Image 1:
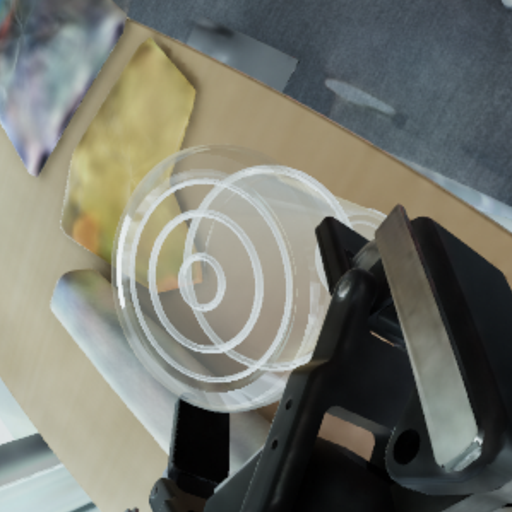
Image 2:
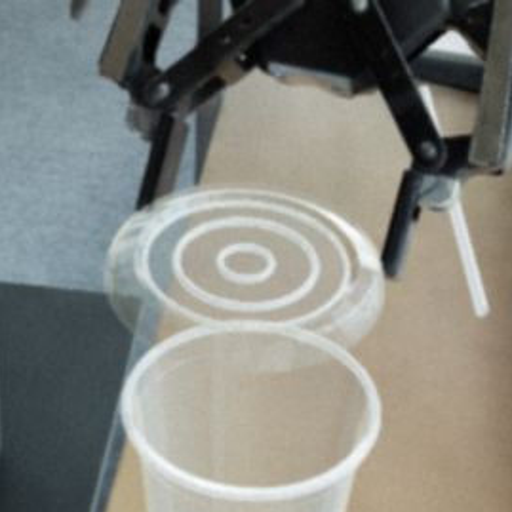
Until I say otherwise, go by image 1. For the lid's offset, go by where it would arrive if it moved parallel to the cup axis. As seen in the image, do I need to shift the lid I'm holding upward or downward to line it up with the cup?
upward
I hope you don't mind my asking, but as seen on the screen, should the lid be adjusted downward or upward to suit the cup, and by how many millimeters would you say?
Upward, 1.9 mm
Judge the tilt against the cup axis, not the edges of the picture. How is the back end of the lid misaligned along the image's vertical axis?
Tilted down
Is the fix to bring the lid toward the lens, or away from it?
Away from the lens, 11.1 mm.
